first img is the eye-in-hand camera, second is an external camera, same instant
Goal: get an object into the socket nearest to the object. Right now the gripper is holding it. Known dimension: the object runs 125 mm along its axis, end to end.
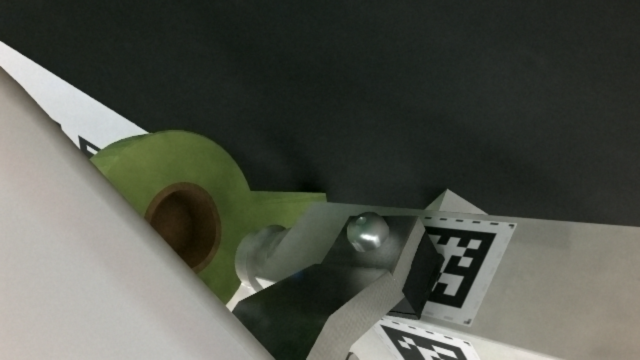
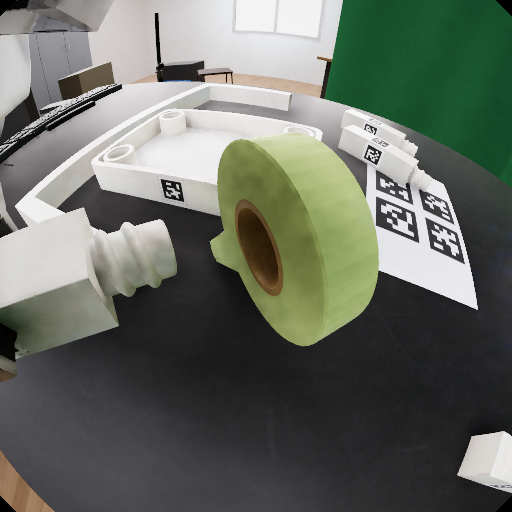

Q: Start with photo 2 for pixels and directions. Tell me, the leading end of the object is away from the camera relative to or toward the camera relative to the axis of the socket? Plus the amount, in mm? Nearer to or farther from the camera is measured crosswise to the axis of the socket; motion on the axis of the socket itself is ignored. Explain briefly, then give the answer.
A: Photo 2: leading end at (168, 246), socket at (255, 248)
Photo 1: leading end at (257, 258), socket at (185, 229)
Let g be the gap along the axis, d the offset away from photo 2's camera, and s the offset downward in photo 2
s ≈ -10.7 mm
In photo 2 it looks 27.9 mm out along the axis: 0.94 g + 0.33 d + 0.02 s = 27.9
In photo 1 it looks 24.6 mm out along the axis: 0.6 g + 0.79 d - 0.15 s = 24.6
Solving: g = 26.8 mm, d = 8.7 mm
Answer: Away, 8.7 mm
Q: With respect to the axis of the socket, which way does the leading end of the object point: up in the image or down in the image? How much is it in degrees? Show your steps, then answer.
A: Leading end at (168, 246)
50 mm back along its center line: (39, 288)
If it were straight, that would be at (49, 294)
The difference has a component of 7.6 px up in the image
At about 2.86 px/mm, that's 7.6 / 2.86 = 2.7 mm
Its back end leans asin(2.7 / 50) = 3° that way, so its leading end points down in the image
Answer: Down, 3°
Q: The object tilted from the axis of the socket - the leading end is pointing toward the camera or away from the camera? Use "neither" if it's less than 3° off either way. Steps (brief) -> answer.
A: If it were straight, the object would be seen about 90° from end-on
It's seen about 82° from end-on
Its back end leans 90 - 82 = 8° toward the camera, so its leading end points away from the camera
Answer: Away
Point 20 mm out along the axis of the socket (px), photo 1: (222, 231)
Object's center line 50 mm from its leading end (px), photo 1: (371, 283)
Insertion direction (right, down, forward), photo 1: [-0.79, 0.04, 0.61]
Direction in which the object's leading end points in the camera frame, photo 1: [-0.70, -0.02, 0.71]
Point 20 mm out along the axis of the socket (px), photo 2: (199, 269)
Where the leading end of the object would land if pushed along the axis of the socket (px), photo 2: (238, 223)
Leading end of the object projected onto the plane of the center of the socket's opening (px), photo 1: (207, 254)
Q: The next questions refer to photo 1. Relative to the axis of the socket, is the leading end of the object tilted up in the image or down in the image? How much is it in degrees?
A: Up, 5°
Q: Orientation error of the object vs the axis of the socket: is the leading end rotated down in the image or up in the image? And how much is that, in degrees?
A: Up, 5°
